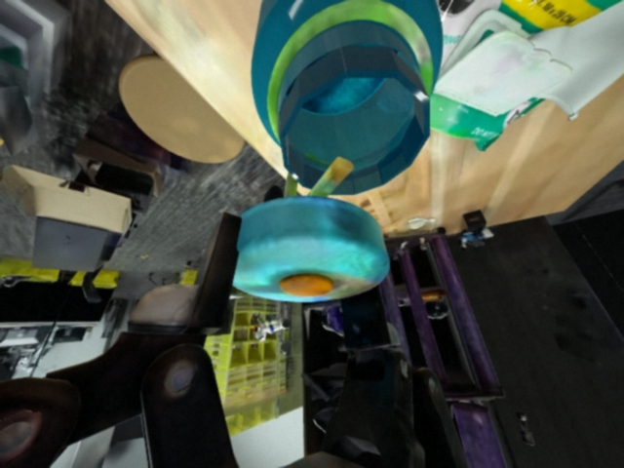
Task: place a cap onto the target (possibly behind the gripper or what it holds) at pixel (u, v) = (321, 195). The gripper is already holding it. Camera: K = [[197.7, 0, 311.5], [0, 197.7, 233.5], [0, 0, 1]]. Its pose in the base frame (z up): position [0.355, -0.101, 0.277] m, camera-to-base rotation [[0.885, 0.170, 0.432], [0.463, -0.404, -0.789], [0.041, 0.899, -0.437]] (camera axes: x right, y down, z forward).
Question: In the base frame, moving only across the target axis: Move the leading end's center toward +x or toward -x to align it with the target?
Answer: +x
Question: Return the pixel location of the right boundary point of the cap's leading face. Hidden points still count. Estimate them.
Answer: (379, 243)
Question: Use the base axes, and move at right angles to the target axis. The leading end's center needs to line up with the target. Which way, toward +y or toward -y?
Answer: +y
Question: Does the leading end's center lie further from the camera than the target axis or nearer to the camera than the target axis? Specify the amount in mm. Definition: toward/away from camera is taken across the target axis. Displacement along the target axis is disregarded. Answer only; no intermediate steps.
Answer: further, 1.0 mm
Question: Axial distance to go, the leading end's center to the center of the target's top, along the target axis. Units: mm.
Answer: 28.6 mm
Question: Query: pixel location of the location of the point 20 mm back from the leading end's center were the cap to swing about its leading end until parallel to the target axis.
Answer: (307, 289)
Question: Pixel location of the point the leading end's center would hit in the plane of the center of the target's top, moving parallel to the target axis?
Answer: (304, 197)
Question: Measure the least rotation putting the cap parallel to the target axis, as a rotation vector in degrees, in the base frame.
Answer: [7, 4, 0]
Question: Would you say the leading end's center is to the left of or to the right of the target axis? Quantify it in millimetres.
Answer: left, 8.8 mm
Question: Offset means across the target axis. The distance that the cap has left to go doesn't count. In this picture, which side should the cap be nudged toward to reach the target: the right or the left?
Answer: It should be nudged toward the right.
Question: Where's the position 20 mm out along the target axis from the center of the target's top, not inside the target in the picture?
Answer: (323, 228)
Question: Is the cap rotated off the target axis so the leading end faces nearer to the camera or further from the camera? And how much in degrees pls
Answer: further, 8.3°
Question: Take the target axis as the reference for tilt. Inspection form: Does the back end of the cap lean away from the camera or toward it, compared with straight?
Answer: The back end leans 8.3° toward the camera.
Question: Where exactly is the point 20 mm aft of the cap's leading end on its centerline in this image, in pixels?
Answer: (307, 288)
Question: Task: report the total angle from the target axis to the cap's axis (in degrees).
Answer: 8.3°
